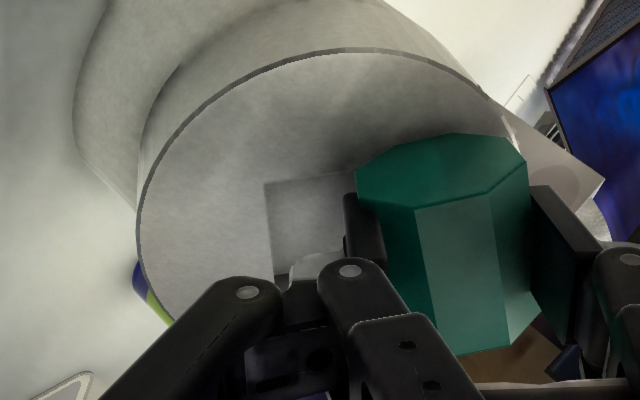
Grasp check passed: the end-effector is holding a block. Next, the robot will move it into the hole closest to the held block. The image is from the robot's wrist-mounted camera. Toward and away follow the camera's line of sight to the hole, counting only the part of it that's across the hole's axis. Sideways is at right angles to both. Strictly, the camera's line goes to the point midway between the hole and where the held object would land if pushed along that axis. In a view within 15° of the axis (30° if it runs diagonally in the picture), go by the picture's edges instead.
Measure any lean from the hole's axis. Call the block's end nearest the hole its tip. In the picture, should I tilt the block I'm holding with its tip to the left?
Yes
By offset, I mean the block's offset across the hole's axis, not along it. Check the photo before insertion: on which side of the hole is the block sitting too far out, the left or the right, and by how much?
The right, 27.3 mm
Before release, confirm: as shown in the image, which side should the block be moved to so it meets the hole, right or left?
Left
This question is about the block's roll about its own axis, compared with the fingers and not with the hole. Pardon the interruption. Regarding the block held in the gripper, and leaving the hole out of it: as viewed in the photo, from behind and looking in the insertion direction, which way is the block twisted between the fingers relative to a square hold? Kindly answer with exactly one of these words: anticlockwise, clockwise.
anticlockwise
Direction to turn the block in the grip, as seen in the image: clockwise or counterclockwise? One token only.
clockwise
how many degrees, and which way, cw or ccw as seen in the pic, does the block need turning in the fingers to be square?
11° cw
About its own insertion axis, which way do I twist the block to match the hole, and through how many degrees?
Clockwise, through 9 degrees.
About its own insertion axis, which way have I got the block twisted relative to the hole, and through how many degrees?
Counterclockwise, through 9 degrees.
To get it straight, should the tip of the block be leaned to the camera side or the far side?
Lean it 13° to the camera side.
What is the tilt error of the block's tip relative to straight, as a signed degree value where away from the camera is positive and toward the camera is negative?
+13°
